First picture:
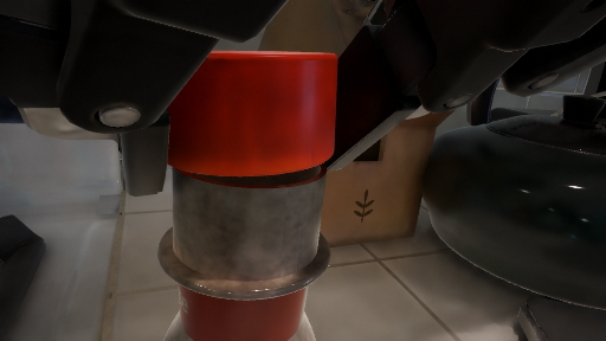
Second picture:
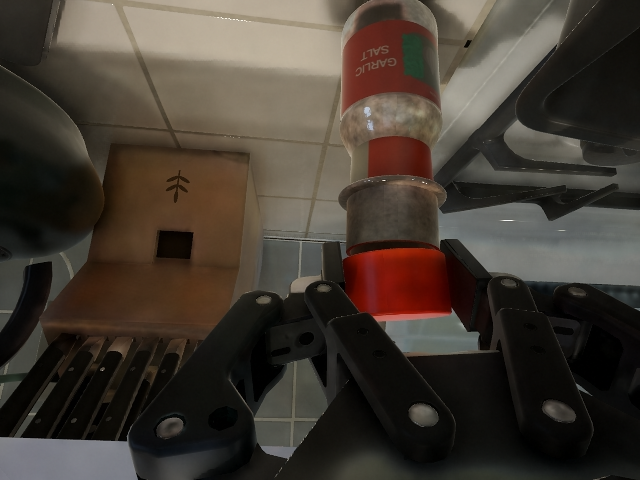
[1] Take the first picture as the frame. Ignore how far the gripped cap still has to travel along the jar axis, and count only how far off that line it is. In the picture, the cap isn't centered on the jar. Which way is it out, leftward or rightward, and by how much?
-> Leftward, 0.8 mm
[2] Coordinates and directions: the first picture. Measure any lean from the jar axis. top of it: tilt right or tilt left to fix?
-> right
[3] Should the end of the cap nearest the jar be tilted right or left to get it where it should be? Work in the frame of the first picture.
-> left
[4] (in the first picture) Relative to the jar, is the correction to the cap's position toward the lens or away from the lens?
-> Toward the lens
